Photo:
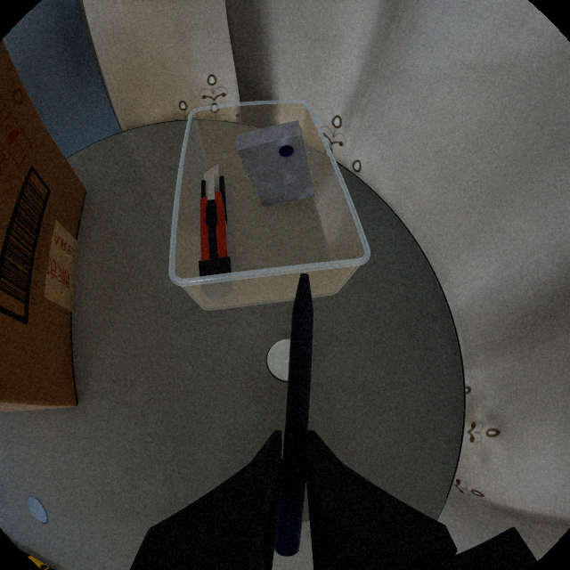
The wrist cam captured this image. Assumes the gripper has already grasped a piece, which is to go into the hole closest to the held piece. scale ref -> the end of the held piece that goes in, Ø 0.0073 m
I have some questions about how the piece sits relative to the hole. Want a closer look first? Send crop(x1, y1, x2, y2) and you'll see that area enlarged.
crop(210, 120, 460, 370)
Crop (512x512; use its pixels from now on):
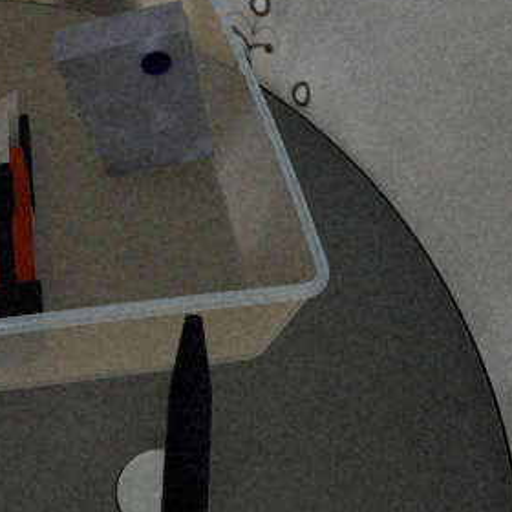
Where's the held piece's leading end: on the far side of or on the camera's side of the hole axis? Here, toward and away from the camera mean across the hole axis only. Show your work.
Leading end at [193, 313], hole at [156, 63]
Gap along the axis ≈ 88.6 mm
Pushed straight in, it lands at [156, 67]
Its miss has a component of 3.8 px away from the camera
Scale that way ≈ 2.34 px/mm
Offset = 3.8 / 2.34 = 1.6 mm
Final answer: Far side
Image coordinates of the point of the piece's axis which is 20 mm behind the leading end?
[190, 397]
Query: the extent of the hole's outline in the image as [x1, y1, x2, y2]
[142, 53, 170, 74]
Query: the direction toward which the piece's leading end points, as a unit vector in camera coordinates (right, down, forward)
[0.06, -0.93, 0.36]
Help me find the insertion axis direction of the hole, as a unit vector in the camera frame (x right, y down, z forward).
[-0.09, -0.92, 0.38]
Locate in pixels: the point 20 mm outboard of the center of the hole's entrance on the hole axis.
[162, 103]
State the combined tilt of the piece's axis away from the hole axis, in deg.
9
